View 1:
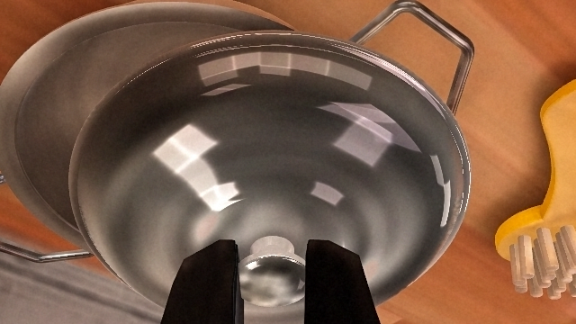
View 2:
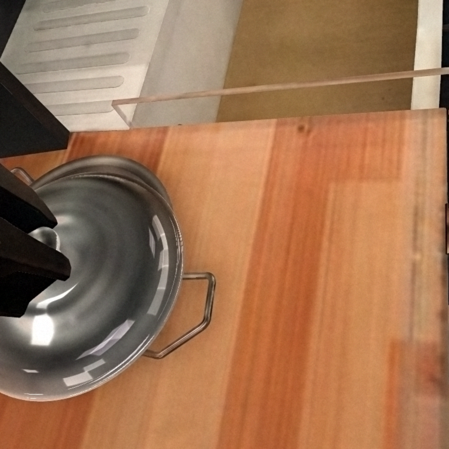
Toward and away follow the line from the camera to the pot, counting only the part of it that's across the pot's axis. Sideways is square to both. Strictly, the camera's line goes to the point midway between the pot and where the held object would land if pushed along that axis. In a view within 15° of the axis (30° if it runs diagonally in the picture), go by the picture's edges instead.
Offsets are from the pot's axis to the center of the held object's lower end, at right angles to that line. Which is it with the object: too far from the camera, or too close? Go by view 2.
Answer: Too close to the camera, 17 mm.
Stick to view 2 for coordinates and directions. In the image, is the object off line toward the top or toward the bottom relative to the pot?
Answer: Toward the bottom
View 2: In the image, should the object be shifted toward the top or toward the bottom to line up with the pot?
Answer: Toward the top
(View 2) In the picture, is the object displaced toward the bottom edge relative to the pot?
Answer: Yes
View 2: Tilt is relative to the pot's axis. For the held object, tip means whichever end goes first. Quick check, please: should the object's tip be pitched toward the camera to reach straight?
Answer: Yes
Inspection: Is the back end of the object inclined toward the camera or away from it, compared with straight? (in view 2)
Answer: The back end is inclined 3° toward the camera.
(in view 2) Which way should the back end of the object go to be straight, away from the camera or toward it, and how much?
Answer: Away from the camera, 3 degrees.
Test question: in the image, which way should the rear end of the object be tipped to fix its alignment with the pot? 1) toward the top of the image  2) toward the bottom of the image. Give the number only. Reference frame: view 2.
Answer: 2
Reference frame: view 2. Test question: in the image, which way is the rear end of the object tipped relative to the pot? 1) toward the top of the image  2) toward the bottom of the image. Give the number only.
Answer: 1
